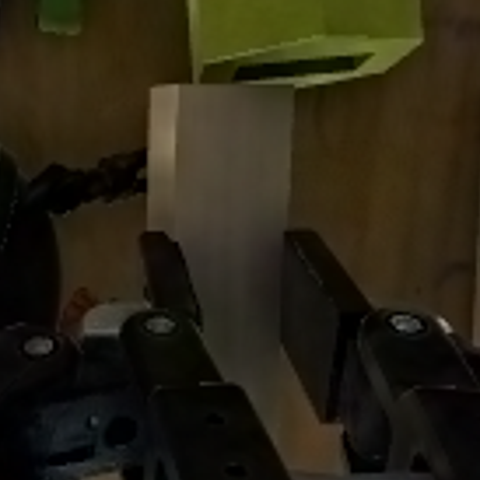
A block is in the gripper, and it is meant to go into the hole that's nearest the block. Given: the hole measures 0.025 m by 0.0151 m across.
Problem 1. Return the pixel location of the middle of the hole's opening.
(298, 68)
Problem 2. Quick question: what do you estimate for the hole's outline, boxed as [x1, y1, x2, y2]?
[230, 52, 375, 82]
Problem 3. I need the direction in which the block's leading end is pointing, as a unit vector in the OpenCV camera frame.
[0.00, -0.99, -0.16]
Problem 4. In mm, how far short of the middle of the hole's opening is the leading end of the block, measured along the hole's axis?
2.7 mm
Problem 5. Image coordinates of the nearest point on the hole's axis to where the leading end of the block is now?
(299, 81)
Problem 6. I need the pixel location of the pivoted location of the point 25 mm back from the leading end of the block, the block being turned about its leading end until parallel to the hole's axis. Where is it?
(228, 212)
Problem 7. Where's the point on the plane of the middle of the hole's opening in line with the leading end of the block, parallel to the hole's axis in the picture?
(219, 72)
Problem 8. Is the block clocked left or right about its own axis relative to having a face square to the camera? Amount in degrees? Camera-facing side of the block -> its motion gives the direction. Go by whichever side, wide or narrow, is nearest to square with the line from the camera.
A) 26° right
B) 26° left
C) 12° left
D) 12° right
A
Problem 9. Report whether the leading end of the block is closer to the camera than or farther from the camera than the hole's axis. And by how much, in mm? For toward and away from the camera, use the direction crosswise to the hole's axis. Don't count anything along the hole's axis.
Can't tell exactly from this view: somewhere between 13.0 mm closer and 1.0 mm farther. I'd look again from closer, or from another side.
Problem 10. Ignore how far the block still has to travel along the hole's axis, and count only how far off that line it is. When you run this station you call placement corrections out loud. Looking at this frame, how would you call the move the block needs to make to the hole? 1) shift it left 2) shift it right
2
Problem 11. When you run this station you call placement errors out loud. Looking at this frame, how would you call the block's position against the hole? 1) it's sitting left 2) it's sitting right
1
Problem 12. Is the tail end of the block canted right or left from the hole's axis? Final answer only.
left
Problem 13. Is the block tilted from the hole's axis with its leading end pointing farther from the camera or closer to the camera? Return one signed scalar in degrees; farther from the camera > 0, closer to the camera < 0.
-9
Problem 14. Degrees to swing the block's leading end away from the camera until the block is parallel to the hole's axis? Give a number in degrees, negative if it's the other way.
9
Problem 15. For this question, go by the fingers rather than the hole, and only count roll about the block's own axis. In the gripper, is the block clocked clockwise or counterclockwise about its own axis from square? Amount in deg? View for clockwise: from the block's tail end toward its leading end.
15° clockwise
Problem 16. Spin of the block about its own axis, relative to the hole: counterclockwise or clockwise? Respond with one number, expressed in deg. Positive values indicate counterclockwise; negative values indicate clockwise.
-20
